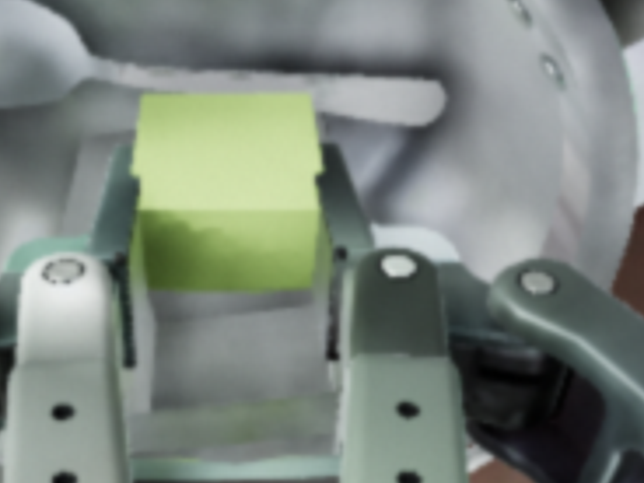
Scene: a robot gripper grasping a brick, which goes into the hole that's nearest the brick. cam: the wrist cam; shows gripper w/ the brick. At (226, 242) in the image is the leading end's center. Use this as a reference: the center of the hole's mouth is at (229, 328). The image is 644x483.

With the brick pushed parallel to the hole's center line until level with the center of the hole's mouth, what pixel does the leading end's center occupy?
(230, 259)
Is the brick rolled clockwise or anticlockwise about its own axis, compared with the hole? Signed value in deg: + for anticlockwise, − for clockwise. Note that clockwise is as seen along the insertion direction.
-1
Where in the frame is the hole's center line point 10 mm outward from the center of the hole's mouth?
(220, 289)
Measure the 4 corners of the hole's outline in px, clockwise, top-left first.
(141, 275), (314, 252), (336, 391), (128, 413)
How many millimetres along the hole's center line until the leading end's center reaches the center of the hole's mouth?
4.6 mm
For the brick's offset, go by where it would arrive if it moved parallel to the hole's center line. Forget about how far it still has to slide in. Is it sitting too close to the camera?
No
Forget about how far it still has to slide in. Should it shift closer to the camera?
Yes
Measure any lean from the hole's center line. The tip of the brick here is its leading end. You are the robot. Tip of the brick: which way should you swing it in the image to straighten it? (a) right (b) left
a
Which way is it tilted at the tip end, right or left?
left
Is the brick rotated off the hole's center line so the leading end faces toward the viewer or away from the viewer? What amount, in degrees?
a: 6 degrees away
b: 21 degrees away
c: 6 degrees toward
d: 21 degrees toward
a
